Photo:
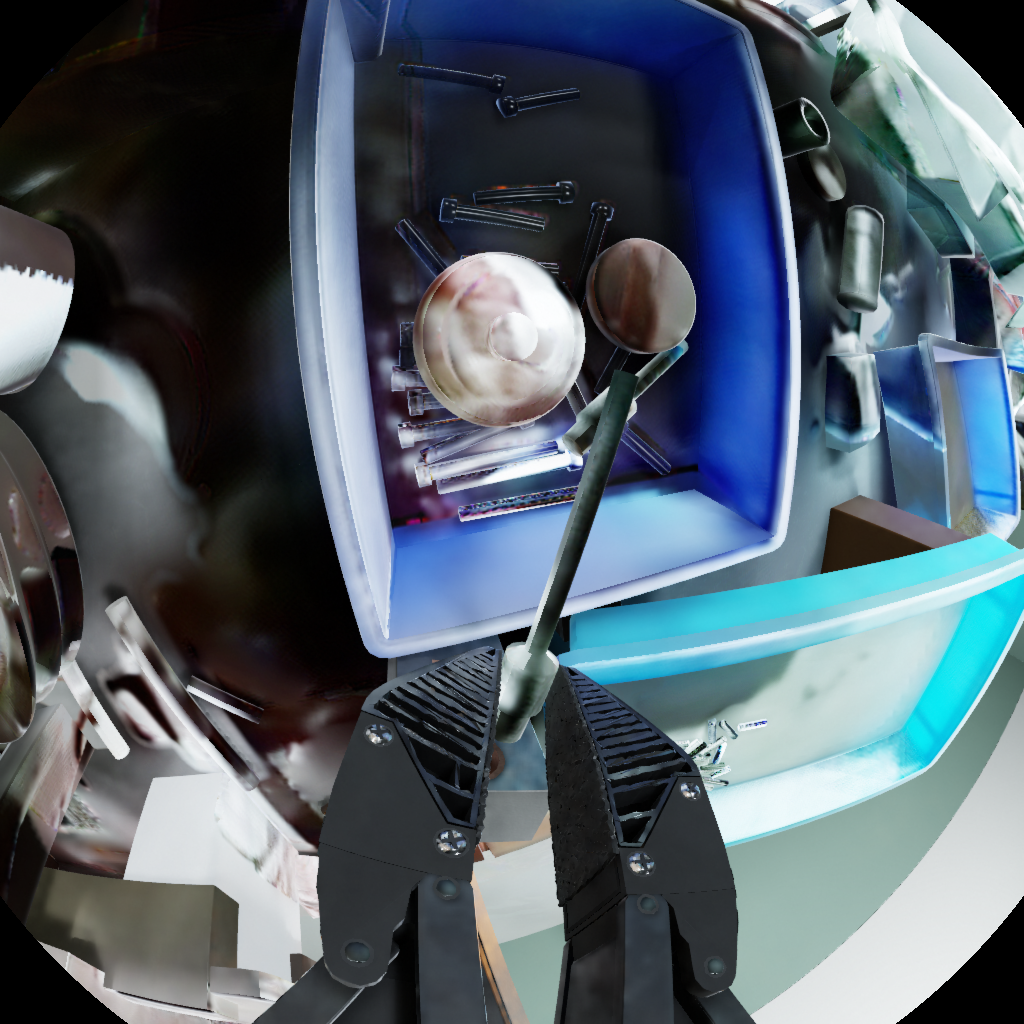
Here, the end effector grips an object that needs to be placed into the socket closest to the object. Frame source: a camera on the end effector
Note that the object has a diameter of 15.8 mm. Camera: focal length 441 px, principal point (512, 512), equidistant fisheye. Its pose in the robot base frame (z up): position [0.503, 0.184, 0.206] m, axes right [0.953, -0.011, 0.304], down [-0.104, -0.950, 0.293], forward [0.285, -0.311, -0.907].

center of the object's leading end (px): (504, 731)
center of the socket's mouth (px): (469, 755)
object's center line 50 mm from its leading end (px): (554, 597)
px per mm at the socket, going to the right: 3.2
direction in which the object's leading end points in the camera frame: [-0.27, 0.93, 0.25]
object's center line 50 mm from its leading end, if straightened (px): (551, 594)
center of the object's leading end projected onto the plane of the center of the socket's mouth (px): (498, 748)

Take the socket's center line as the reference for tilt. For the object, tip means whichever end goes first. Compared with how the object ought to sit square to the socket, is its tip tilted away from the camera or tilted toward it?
Away from the camera

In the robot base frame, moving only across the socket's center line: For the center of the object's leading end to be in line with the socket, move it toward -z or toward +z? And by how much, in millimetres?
+z, 3.1 mm

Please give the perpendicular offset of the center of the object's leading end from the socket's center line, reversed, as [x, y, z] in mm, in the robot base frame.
[-10.2, 3.0, 3.1]

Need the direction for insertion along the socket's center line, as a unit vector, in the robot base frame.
[-0.29, -0.96, 0.00]

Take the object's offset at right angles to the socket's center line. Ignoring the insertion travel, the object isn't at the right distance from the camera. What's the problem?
It's too far from the camera.

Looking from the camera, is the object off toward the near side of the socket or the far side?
Far side

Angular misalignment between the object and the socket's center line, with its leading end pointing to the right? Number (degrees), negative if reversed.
-1

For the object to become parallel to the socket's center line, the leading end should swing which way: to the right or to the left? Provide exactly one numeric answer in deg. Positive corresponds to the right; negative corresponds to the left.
1
